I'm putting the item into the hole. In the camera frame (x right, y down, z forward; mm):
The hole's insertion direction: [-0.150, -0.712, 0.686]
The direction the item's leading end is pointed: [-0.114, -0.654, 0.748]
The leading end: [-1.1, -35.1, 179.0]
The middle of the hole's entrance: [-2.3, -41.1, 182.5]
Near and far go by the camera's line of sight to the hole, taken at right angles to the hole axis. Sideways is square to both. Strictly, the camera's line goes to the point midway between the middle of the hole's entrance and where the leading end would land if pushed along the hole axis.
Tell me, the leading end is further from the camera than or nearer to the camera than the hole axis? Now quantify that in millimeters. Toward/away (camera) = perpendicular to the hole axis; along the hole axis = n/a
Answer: Further, 1.6 mm

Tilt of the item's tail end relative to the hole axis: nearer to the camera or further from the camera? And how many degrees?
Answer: Nearer, 5 deg

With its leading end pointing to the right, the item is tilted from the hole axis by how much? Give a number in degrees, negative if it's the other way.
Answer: 1
